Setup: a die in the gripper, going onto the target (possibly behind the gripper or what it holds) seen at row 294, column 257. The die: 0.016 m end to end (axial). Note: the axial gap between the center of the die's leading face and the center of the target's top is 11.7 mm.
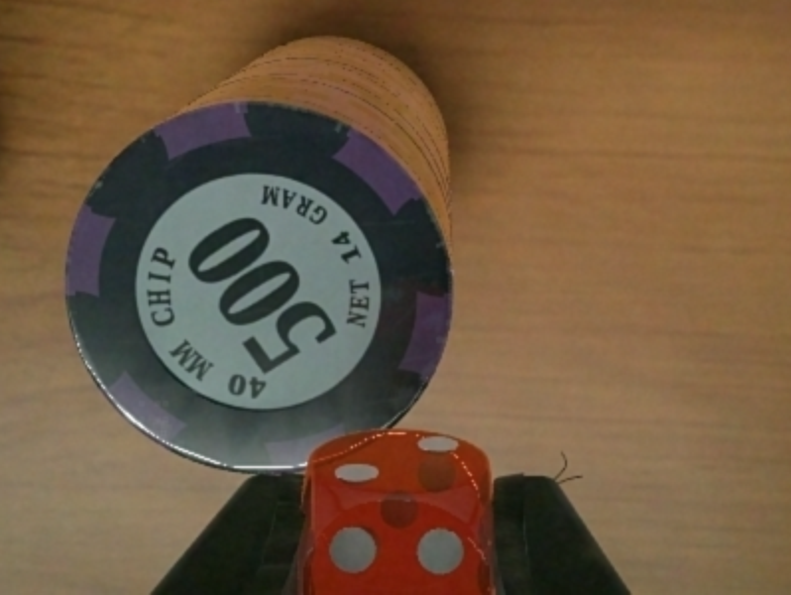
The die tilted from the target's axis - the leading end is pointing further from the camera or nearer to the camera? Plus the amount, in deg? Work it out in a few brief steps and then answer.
If it were straight, the die would be seen about 30° from end-on
It's seen about 23° from end-on
Its back end leans 30 - 23 = 7° nearer to the camera, so its leading end points further from the camera
Answer: Further, 7°
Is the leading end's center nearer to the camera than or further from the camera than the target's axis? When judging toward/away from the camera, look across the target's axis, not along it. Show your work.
Leading end at [399, 509], target at [257, 294]
Gap along the axis ≈ 11.7 mm
Pushed straight on, it lands at [402, 450]
Its miss has a component of 120.6 px further from the camera
Scale that way ≈ 9.17 px/mm
Offset = 120.6 / 9.17 = 13.2 mm
Answer: Further
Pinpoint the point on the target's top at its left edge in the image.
[65, 250]
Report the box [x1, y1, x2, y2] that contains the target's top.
[63, 100, 453, 476]
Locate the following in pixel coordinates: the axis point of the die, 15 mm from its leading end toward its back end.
[396, 588]
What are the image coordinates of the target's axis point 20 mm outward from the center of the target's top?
[219, 371]
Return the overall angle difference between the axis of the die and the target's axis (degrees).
7°
